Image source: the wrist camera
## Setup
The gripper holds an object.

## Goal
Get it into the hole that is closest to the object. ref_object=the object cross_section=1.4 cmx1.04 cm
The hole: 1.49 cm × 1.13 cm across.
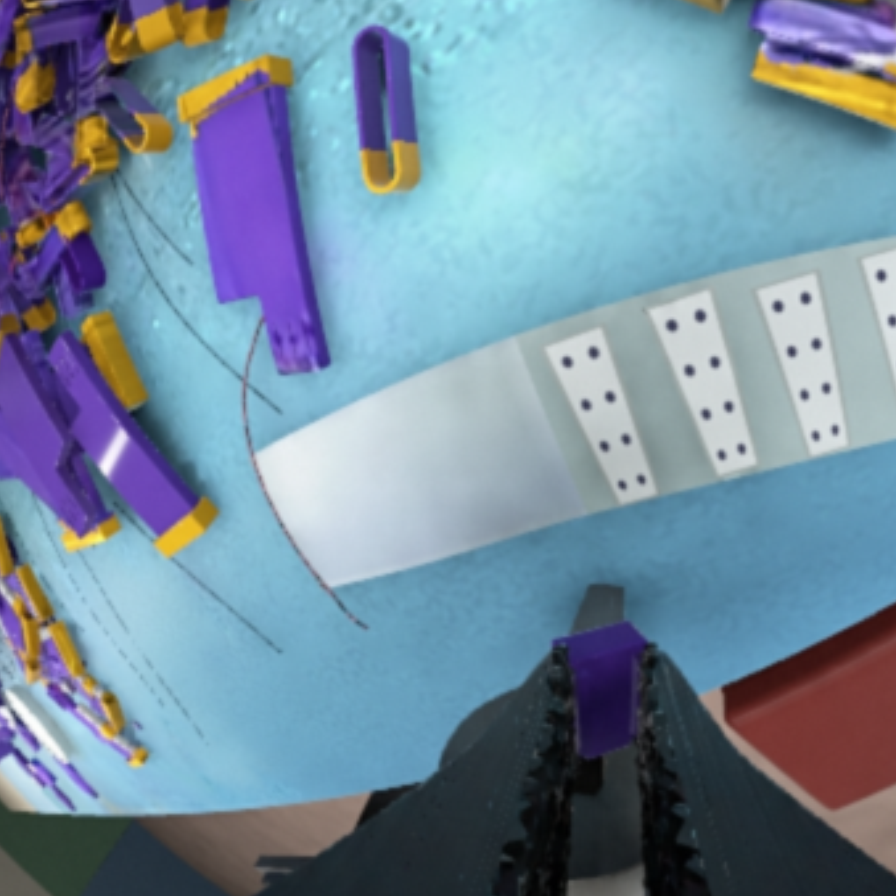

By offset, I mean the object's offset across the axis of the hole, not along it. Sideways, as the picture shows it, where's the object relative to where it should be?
Too far right
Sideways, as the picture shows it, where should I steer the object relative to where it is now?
Further left
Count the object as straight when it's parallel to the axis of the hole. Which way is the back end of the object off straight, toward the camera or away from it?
Away from the camera, by 5°.
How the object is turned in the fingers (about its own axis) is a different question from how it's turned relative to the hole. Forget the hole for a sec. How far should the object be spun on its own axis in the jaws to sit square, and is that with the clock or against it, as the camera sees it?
27 degrees with the clock
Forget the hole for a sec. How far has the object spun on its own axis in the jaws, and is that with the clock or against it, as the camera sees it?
27 degrees against the clock
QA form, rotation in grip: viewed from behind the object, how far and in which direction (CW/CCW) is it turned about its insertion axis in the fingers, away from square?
27° CCW
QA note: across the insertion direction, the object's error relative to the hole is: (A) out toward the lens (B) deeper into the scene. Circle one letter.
A
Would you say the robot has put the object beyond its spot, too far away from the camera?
No
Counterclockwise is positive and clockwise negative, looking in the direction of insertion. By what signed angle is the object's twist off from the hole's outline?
+33°
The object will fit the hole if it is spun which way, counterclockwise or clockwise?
clockwise
